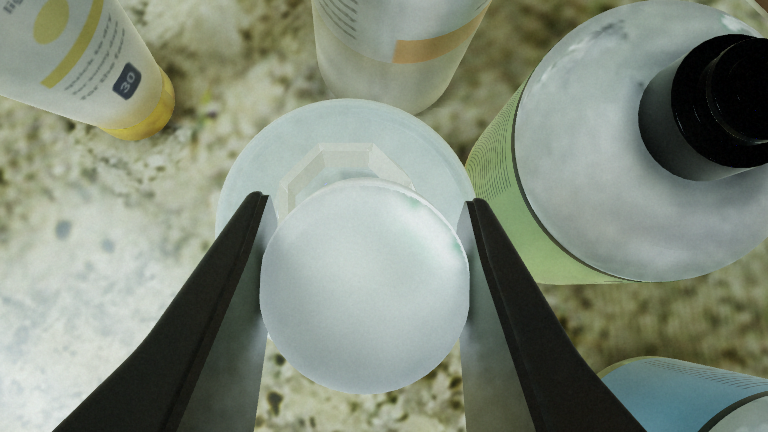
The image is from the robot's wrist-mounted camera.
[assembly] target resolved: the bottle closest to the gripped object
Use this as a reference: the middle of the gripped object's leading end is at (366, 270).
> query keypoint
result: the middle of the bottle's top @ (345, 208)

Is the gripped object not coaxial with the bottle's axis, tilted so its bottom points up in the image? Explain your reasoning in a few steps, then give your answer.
Bottom at (366, 270)
10 mm back along its center line: (365, 280)
If it were straight, that would be at (366, 269)
The difference has a component of 11.9 px down in the image
At about 7.09 px/mm, that's 11.9 / 7.09 = 1.7 mm
Its top leans asin(1.7 / 10) = 10° that way, so its bottom points up in the image
Answer: yes
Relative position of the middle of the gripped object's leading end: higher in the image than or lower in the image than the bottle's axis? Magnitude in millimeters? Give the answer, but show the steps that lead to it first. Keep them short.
Bottom at (366, 270), bottle at (345, 208)
Gap along the axis ≈ 6.6 mm
Pushed straight on, it lands at (365, 271)
Its miss has a component of 63.5 px down in the image
Scale that way ≈ 6.1 px/mm
Offset = 63.5 / 6.1 = 10.4 mm
Answer: lower, 10.4 mm
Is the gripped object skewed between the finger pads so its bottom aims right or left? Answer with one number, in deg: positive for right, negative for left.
0
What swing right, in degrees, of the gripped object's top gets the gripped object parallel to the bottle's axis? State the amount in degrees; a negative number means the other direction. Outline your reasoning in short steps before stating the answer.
Bottom at (366, 270)
10 mm back along its center line: (365, 280)
If it were straight, that would be at (366, 269)
The difference has a component of 1.4 px left
At about 7.07 px/mm, that's 1.4 / 7.07 = 0.2 mm
Its top leans asin(0.2 / 10) = 1° that way, so its bottom points right
Answer: 1
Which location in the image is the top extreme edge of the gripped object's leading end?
(366, 176)
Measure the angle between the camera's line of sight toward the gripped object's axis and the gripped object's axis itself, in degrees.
8°
